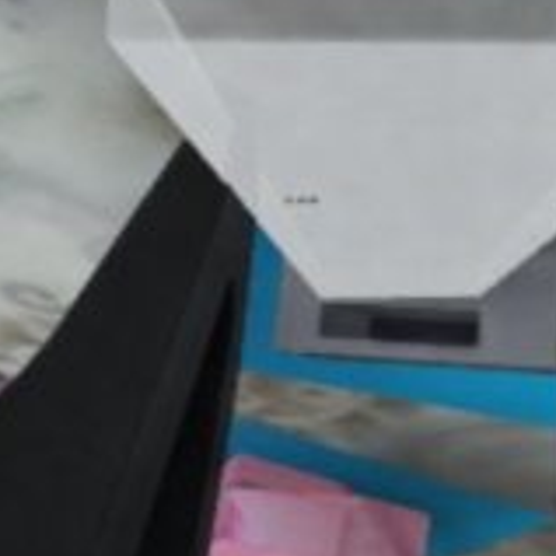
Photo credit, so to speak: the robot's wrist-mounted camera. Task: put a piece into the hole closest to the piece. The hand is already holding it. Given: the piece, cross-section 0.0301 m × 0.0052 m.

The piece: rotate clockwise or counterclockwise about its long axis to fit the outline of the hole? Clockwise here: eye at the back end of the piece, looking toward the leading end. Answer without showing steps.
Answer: clockwise
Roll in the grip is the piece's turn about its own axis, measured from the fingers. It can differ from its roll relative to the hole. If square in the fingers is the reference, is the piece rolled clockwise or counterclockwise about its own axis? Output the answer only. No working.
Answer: counterclockwise
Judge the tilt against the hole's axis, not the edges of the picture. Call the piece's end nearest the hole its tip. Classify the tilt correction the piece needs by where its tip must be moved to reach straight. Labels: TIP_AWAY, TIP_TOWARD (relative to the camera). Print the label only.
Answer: TIP_TOWARD
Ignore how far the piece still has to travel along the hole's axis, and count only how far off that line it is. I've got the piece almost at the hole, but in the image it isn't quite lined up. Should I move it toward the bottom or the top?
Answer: bottom
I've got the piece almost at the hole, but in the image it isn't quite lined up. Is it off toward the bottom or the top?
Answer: top
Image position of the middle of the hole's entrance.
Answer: (398, 324)
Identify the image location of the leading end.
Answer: (400, 283)
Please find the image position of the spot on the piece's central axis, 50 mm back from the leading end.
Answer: (404, 261)
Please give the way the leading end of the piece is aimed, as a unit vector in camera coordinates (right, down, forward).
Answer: [-0.10, 0.15, 0.98]
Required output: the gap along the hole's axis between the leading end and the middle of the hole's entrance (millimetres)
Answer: 5.2 mm
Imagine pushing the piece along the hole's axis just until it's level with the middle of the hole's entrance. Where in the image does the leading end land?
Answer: (407, 286)
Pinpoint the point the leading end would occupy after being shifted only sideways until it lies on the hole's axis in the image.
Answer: (391, 322)
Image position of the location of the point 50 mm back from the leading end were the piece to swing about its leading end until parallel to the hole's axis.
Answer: (312, 249)
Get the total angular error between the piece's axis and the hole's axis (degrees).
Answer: 16°
